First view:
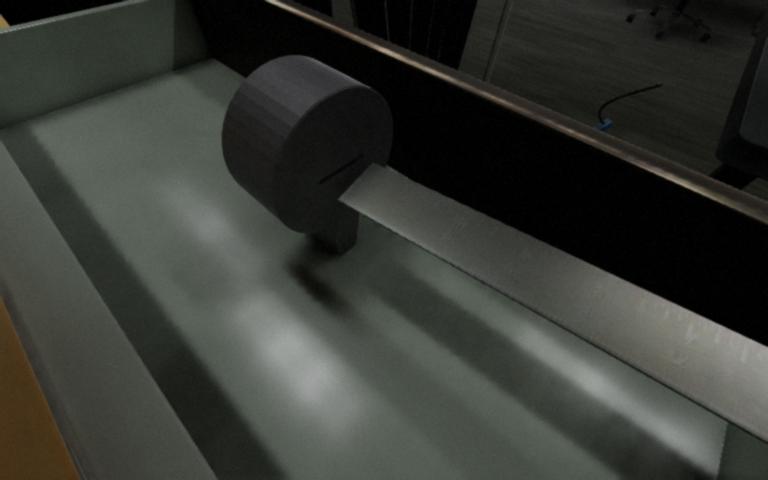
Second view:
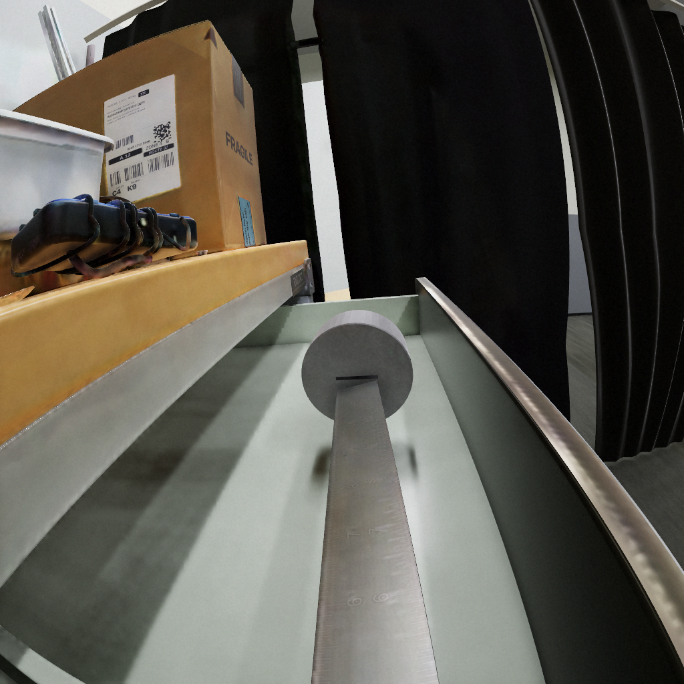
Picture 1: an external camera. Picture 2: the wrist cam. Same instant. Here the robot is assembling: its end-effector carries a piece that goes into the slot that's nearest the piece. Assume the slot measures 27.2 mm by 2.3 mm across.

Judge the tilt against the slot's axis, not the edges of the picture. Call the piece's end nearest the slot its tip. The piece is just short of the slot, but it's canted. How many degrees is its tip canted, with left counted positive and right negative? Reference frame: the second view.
+4°
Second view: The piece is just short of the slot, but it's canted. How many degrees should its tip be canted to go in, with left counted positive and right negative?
-4°
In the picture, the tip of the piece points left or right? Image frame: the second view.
left
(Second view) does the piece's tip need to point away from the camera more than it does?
no
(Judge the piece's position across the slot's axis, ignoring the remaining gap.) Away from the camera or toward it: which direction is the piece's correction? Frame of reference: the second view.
Toward the camera.
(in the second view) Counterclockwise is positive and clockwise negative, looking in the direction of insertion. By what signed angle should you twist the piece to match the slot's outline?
-11°
